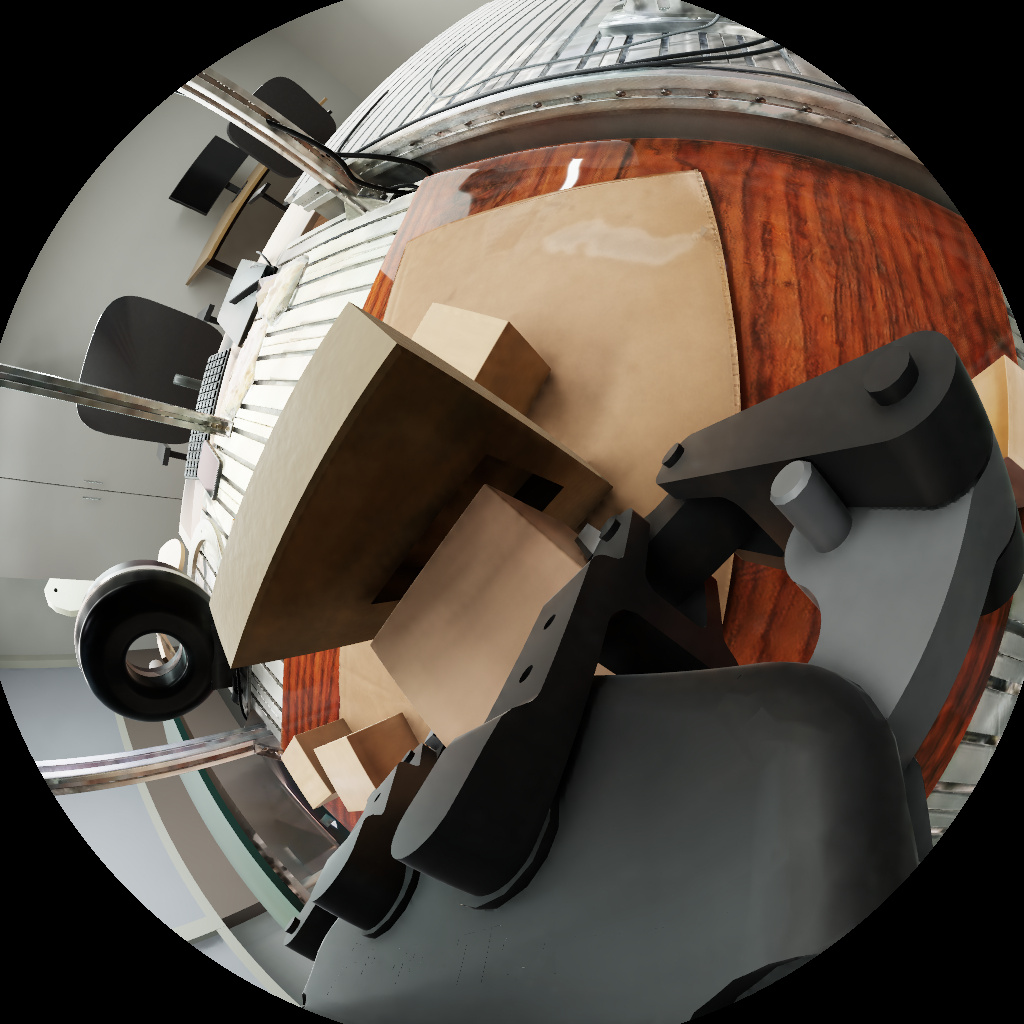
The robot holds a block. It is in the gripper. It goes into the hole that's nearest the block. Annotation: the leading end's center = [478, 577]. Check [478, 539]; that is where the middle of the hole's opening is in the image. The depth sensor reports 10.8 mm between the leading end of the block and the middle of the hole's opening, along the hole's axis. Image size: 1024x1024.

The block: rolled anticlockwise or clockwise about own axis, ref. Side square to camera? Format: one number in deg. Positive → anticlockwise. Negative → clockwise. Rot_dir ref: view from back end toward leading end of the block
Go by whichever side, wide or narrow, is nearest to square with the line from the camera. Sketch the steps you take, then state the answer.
Across its leading end, its midline runs from [431, 637] to [532, 506]
Square to the camera, that would run from [415, 636] to [541, 517]
So it's rolled about 21° anticlockwise
Answer: 21

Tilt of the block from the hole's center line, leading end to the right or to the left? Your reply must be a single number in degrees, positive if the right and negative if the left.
-4

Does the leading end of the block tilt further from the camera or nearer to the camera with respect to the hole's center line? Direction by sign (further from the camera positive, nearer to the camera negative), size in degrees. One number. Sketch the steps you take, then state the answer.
Leading end at [478, 577]
20 mm back along its center line: [519, 619]
If it were straight, that would be at [517, 623]
The difference has a component of 1.1 px nearer to the camera
At about 0.49 px/mm, that's 1.1 / 0.49 = 2.2 mm
Its back end leans asin(2.2 / 20) = 6° that way, so its leading end points further from the camera
Answer: 6

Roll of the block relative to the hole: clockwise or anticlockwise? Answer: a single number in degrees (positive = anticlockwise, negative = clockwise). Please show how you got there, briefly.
Across its leading end, its midline runs from [431, 637] to [532, 506]
Matched to the hole, that would run from [436, 636] to [529, 505]
So it's rolled about 5° clockwise
Answer: -5
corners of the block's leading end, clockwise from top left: [484, 482], [563, 522], [476, 630], [368, 644]
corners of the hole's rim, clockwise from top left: [486, 453], [564, 486], [474, 587], [370, 604]
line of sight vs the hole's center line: 68°
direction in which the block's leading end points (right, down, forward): [-0.67, -0.58, 0.46]
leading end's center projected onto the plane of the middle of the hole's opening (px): [459, 553]
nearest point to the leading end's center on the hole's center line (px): [497, 562]
